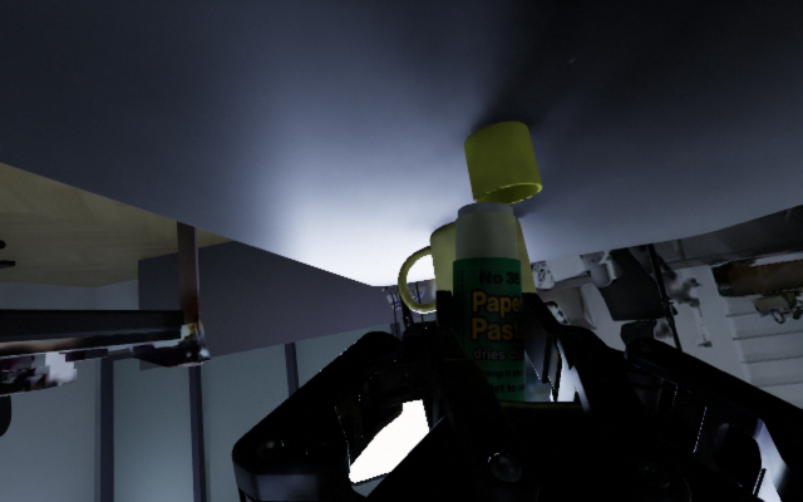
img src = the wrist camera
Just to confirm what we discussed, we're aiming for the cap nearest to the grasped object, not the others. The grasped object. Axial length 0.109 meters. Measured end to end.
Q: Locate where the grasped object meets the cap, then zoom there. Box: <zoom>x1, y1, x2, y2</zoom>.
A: <zoom>390, 120, 660, 390</zoom>
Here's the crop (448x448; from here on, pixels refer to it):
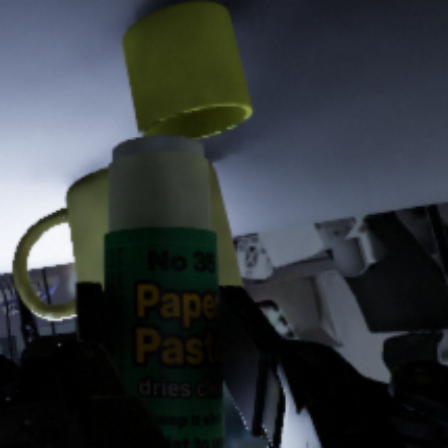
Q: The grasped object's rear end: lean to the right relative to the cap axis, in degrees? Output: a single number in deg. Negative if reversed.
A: -9
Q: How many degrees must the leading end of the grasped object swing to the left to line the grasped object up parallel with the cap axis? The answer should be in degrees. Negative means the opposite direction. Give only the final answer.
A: 9
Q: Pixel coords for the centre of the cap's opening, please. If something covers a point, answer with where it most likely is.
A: (194, 125)
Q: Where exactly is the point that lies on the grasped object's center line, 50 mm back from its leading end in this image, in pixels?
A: (161, 330)
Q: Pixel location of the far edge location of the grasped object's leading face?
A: (160, 159)
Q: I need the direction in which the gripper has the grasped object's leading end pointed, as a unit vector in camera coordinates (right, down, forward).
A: [0.02, -0.98, 0.18]
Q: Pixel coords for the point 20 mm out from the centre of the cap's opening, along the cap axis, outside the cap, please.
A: (209, 195)
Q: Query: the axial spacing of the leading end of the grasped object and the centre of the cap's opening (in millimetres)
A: 4.0 mm
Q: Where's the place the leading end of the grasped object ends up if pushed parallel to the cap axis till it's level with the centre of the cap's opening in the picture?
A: (154, 134)
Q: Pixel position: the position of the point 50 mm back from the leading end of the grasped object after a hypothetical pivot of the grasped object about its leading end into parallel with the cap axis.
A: (192, 328)
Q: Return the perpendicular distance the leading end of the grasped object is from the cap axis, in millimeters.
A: 11.0 mm
